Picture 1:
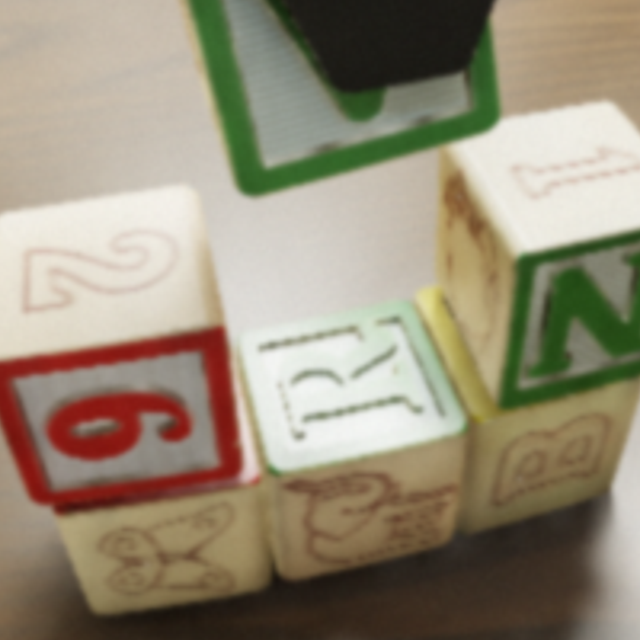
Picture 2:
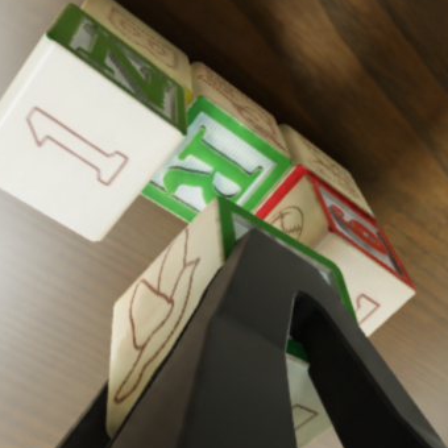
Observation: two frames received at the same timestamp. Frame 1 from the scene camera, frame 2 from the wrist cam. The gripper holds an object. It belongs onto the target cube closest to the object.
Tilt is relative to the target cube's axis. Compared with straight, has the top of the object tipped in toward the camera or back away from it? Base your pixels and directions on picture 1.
It has tipped 6 degrees back away from the camera.
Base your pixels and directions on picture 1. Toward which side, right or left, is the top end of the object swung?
left
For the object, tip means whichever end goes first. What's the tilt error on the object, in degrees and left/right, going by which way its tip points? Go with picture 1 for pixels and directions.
8° right
